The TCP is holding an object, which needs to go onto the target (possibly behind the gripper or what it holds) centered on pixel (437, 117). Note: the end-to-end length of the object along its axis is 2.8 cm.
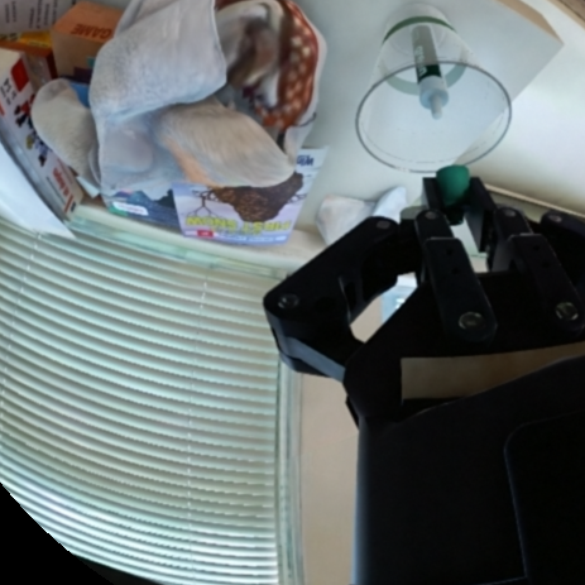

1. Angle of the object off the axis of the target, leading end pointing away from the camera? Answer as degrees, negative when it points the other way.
-12
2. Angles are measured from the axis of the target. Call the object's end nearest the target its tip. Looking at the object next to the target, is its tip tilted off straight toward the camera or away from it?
Its tip is tilted off toward the camera.
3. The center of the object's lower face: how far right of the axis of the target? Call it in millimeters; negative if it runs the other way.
2.6
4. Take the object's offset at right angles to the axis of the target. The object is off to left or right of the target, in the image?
Right
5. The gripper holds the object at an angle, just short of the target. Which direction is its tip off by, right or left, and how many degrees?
Right, 7 degrees
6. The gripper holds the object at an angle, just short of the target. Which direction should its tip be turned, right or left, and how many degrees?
Left, 7 degrees
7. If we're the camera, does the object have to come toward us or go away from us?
toward us
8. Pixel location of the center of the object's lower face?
(452, 171)
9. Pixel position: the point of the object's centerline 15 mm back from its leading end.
(453, 199)
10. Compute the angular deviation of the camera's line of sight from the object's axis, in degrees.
66
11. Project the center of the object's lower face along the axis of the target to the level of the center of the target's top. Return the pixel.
(442, 120)
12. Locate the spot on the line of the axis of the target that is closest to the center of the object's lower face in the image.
(446, 168)
